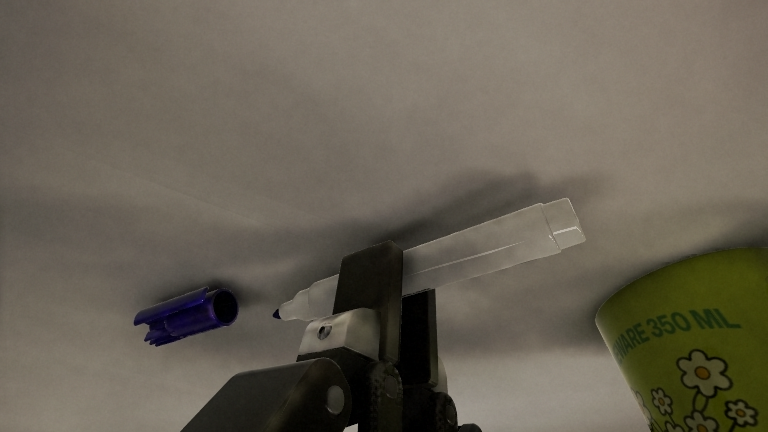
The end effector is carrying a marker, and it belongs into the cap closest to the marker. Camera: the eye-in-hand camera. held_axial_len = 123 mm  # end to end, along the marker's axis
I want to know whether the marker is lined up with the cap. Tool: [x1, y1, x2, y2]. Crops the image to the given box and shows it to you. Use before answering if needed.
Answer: [200, 260, 370, 430]
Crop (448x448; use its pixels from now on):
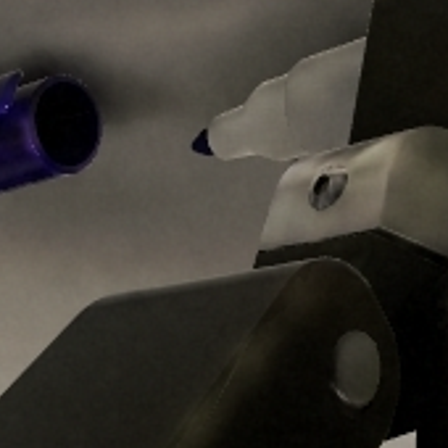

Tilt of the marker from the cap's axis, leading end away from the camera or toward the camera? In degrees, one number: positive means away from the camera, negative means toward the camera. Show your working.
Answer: Leading end at [194, 146]
30 mm back along its center line: [327, 104]
If it were straight, that would be at [355, 102]
The difference has a component of 21.8 px toward the camera
At about 3.02 px/mm, that's 21.8 / 3.02 = 7.2 mm
Its tail end leans asin(7.2 / 30) = 14° that way, so its leading end points away from the camera
Answer: 14

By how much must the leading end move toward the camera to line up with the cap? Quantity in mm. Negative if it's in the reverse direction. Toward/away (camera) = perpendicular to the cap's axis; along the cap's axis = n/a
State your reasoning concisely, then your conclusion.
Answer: Leading end at [194, 146], cap at [67, 123]
Gap along the axis ≈ 12.5 mm
Pushed straight in, it lands at [131, 164]
Its miss has a component of 54.8 px away from the camera
Scale that way ≈ 4.41 px/mm
Offset = 54.8 / 4.41 = 12.4 mm
Answer: 12.4

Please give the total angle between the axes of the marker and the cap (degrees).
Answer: 14°
